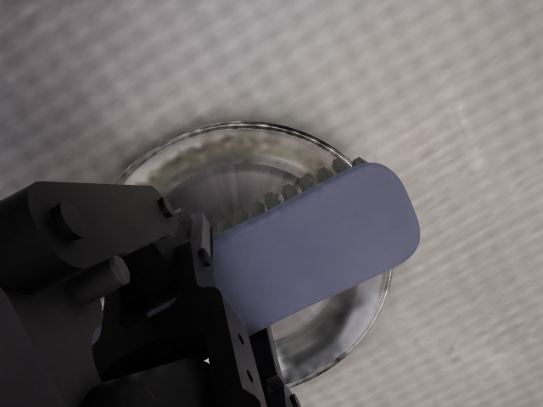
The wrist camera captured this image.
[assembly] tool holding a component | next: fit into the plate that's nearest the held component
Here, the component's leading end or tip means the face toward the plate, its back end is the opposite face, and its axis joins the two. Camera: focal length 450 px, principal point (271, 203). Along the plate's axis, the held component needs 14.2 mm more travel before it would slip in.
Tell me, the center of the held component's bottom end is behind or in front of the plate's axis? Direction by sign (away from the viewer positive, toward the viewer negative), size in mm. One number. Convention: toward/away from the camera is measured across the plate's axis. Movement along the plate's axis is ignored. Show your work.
Leading end at (271, 232), plate at (244, 274)
Gap along the axis ≈ 14.2 mm
Pushed straight in, it lands at (268, 219)
Its miss has a component of 51.1 px toward the viewer
Scale that way ≈ 2.08 px/mm
Offset = 51.1 / 2.08 = 24.6 mm
=> -24.6

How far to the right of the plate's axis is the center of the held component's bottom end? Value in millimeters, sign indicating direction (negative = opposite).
13.4

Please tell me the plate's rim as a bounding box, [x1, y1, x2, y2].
[94, 129, 387, 391]

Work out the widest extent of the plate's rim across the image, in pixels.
294 px

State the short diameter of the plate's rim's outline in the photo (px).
261 px

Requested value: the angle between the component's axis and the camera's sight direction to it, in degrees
24°

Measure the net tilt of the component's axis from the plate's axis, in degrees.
0°
